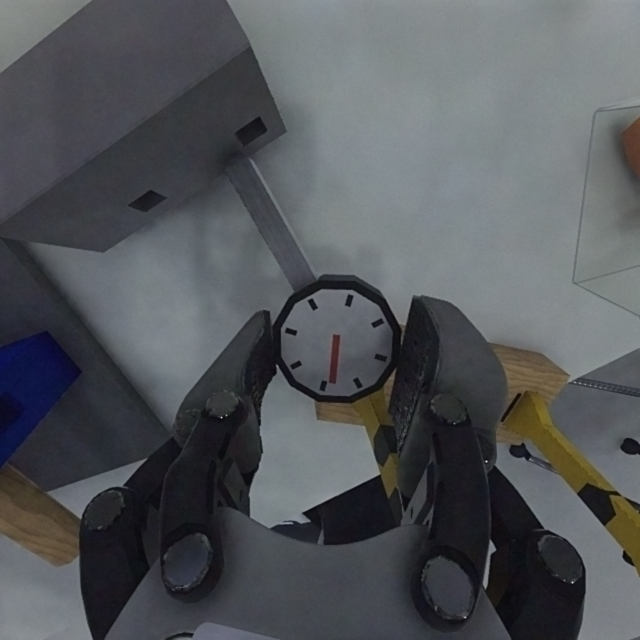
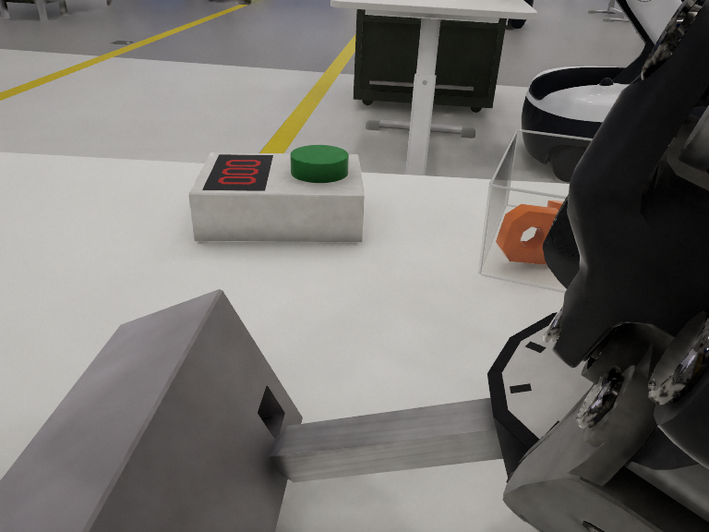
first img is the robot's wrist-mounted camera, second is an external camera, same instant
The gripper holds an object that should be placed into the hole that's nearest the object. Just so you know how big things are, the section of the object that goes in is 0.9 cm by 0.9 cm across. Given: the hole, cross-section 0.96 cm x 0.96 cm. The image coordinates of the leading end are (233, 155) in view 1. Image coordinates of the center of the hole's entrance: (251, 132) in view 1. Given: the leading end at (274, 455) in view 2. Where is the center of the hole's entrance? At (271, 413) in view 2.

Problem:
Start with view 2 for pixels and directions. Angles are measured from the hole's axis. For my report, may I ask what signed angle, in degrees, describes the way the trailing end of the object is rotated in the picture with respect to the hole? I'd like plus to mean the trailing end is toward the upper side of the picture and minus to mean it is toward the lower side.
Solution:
-6.7°

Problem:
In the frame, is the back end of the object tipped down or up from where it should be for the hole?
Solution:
down

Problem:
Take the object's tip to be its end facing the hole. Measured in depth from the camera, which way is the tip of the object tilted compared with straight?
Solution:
Toward the camera

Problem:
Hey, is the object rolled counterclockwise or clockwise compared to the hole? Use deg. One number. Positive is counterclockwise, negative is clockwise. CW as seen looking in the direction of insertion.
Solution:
3.0

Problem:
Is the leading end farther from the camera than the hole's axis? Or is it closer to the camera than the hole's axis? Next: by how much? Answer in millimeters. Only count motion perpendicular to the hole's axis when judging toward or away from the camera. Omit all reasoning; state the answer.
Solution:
Closer, 4.0 mm

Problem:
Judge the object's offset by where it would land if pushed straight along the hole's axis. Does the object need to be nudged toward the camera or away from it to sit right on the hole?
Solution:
Away from it
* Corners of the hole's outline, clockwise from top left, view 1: (233, 133), (259, 115), (267, 130), (243, 147)
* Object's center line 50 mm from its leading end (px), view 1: (307, 284)
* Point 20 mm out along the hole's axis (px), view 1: (282, 187)
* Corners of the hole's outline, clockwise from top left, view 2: (266, 384), (285, 413), (276, 442), (257, 412)
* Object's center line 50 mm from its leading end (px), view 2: (497, 427)
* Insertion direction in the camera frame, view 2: [-0.91, 0.32, 0.28]
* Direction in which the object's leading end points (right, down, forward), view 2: [-0.95, 0.19, 0.23]
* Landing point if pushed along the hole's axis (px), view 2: (272, 456)
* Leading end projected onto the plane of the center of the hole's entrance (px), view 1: (232, 154)

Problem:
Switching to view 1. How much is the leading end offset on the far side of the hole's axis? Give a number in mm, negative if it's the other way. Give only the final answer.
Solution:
5.4

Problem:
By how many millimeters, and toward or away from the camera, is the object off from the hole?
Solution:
5.4 mm away from the camera.
